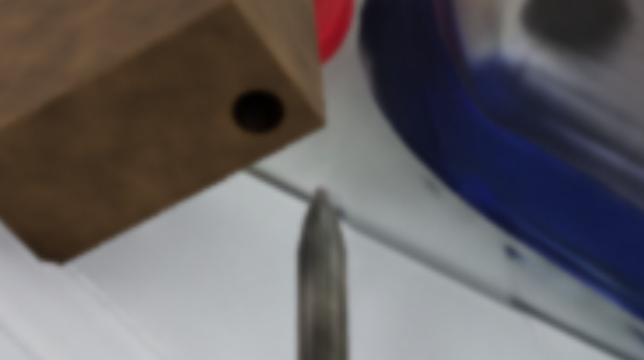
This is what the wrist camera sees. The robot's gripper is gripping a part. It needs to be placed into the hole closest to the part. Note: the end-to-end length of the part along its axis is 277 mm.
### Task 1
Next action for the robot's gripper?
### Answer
Swing the part's back end 4° to the right and 2° toward the viewer, pivoting on its leading end. Move the part 8 mm to the left and 3 mm away from the viewer. Then push it straight in.
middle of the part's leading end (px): [321, 190]
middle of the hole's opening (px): [258, 111]
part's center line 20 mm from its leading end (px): [319, 298]
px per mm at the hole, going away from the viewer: 6.0
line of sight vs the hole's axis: 37°
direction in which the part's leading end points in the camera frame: [-0.03, -0.81, 0.59]
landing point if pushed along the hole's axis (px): [311, 91]
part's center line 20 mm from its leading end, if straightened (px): [331, 293]
